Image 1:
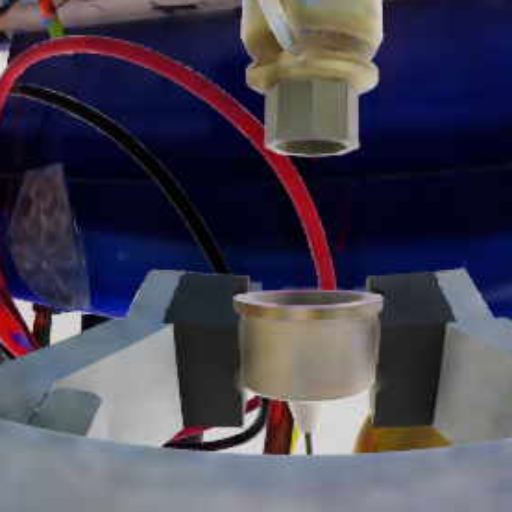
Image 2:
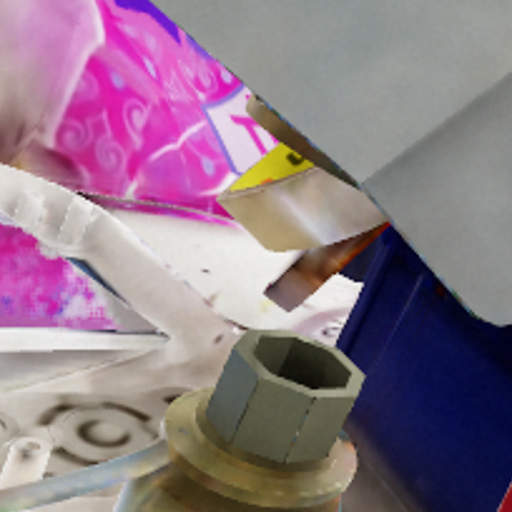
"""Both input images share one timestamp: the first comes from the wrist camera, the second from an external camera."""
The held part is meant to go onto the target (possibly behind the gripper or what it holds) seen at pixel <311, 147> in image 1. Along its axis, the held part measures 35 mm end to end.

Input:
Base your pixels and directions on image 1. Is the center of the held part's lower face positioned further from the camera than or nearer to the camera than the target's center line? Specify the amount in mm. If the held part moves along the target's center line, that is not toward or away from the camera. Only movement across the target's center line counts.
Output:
Nearer, 4 mm
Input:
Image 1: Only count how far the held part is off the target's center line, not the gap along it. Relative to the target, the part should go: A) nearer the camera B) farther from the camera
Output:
B
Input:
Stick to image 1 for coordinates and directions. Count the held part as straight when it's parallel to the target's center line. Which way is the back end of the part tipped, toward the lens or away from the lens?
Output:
Away from the lens
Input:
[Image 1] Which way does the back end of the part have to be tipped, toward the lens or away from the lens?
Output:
Toward the lens
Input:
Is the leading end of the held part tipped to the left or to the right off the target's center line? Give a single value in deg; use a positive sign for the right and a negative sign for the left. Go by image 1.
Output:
-1
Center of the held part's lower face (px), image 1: (308, 297)
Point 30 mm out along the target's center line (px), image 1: (309, 353)
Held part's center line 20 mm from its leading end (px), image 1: (307, 435)
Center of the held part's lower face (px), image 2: (351, 165)
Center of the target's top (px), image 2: (303, 361)
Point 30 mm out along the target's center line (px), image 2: (423, 103)
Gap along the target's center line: 22 mm
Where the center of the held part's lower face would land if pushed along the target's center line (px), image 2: (266, 355)
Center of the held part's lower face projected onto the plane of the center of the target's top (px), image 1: (309, 142)
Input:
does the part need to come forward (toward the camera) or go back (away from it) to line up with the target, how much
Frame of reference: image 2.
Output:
back, 2 mm
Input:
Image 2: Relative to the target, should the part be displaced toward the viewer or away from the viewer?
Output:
Away from the viewer
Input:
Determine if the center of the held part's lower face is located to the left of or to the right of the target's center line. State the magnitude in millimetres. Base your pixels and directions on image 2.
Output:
Left, 4 mm
